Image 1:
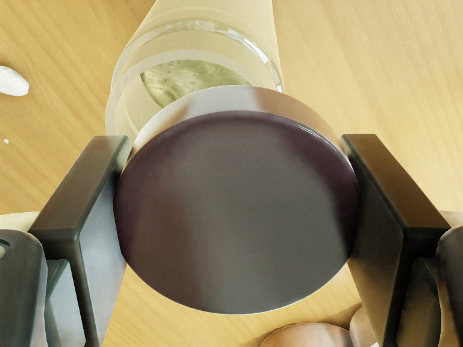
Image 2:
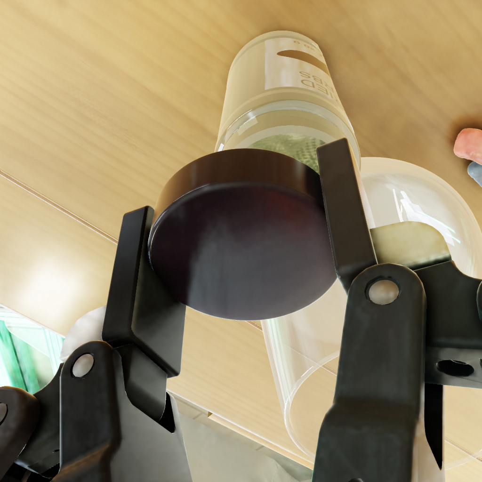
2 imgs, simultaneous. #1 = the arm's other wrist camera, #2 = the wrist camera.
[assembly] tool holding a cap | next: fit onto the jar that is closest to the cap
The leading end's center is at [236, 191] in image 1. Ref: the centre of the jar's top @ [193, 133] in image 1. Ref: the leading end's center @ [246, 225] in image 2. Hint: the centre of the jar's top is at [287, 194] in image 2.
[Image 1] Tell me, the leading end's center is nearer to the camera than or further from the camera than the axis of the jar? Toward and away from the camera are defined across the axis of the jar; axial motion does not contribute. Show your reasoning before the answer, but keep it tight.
Image 1: leading end at [236, 191], jar at [193, 133]
Image 2: leading end at [246, 225], jar at [287, 194]
Let g be the gap along the axis, d the offset away from image 1's camera, and s the offset to the right in image 1
s ≈ 9.9 mm
In image 1 it looks 9.9 mm out along the axis: 0.55 g + 0.83 d - 0.08 s = 9.9
In image 2 it looks 6.7 mm out along the axis: 0.51 g - 0.84 d + 0.16 s = 6.7
Solving: g = 14.9 mm, d = 3.0 mm
Final answer: Further
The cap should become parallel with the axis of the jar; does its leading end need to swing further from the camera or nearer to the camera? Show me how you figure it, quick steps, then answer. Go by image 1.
Leading end at [236, 191]
10 mm back along its center line: [237, 222]
If it were straight, that would be at [235, 227]
The difference has a component of 5.2 px nearer to the camera
At about 4.02 px/mm, that's 5.2 / 4.02 = 1.3 mm
Its tail end leans asin(1.3 / 10) = 7° that way, so its leading end points further from the camera
Final answer: Nearer
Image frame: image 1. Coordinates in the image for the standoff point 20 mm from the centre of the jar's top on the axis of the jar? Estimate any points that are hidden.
[183, 192]
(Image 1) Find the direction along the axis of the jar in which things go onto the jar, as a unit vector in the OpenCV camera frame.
[0.02, -0.62, 0.79]
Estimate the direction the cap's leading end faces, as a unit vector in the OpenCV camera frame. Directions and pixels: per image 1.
[-0.01, -0.51, 0.86]
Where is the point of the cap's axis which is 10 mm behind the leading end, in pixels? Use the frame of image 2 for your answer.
[246, 255]
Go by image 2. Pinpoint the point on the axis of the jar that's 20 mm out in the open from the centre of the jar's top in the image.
[290, 238]
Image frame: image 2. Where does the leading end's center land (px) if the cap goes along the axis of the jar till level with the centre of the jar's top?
[248, 194]
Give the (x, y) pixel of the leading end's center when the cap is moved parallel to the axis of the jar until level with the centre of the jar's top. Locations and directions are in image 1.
[237, 148]
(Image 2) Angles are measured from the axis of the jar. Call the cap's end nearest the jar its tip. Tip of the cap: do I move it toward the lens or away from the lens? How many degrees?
Away from the lens, 7°
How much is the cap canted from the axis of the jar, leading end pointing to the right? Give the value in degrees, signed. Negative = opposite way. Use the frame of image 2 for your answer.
-1
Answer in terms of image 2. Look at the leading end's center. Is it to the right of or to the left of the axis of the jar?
Left
